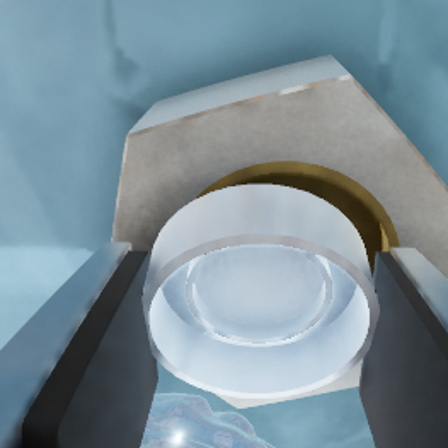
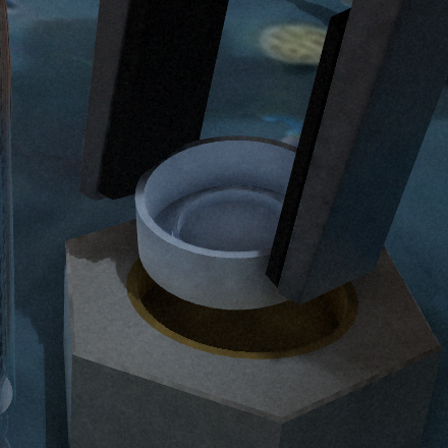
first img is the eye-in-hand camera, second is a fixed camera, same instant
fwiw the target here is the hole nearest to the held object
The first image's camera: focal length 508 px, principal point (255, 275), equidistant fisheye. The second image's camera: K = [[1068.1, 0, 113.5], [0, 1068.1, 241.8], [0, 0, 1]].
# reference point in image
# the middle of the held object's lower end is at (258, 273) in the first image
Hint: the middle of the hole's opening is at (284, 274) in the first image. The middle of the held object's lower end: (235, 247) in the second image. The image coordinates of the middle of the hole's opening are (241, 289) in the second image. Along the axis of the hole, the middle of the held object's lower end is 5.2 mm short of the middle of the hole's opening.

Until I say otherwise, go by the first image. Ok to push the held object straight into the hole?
No. Tilt the held object's back end 11° closer to the camera, pivoting on its leading end. Move the held object 4.2 mm right and 3.5 mm farther from the camera. Then guide it straight in.
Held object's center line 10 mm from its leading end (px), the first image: (259, 319)
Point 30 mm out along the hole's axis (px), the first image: (291, 402)
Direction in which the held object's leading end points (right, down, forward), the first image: [0.00, -0.67, 0.74]
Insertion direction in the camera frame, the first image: [0.02, -0.53, 0.85]
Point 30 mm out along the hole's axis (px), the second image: (260, 132)
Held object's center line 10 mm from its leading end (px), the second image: (235, 202)
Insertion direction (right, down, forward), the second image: [-0.04, 0.86, 0.51]
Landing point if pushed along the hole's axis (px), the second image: (232, 272)
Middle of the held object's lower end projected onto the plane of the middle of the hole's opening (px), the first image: (259, 256)

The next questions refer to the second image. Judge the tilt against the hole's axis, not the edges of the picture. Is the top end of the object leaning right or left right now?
Left

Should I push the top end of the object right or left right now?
Right
